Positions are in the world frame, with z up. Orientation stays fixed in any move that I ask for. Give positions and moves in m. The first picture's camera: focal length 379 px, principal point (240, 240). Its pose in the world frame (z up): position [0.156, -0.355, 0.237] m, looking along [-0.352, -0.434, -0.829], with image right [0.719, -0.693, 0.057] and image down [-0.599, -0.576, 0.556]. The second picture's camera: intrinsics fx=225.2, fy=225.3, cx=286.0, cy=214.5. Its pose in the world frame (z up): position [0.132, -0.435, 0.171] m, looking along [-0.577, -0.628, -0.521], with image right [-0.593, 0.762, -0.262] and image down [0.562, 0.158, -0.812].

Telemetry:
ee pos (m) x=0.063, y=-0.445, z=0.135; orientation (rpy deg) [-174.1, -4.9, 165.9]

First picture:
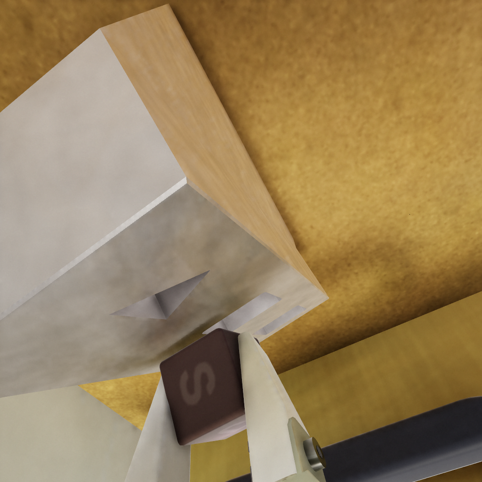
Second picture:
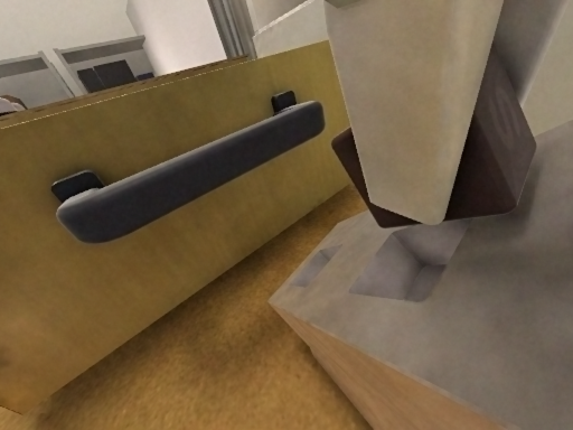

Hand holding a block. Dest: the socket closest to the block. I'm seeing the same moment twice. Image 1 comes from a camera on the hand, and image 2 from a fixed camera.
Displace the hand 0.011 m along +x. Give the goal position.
x=0.074, y=-0.445, z=0.135
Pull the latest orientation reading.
[-174.1, -4.9, 165.9]
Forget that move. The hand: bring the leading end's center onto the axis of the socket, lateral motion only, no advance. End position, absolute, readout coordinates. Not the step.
x=0.076, y=-0.458, z=0.124
